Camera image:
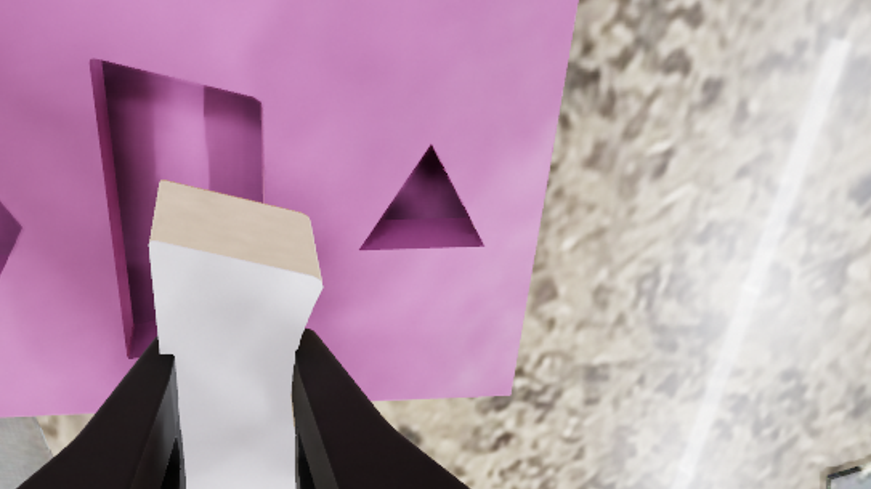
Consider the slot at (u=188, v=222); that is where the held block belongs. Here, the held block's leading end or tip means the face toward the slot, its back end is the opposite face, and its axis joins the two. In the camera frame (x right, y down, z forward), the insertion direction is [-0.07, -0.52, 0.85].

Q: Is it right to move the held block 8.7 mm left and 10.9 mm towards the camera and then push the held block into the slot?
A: Yes. It's already straight, so go ahead.
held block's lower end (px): (241, 324)
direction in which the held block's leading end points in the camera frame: [-0.07, -0.52, 0.85]
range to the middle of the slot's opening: 13.1 cm
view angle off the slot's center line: 26.5°
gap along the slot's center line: 12.2 mm
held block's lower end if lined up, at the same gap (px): (184, 259)
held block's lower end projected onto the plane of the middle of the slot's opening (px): (240, 283)
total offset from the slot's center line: 13.9 mm
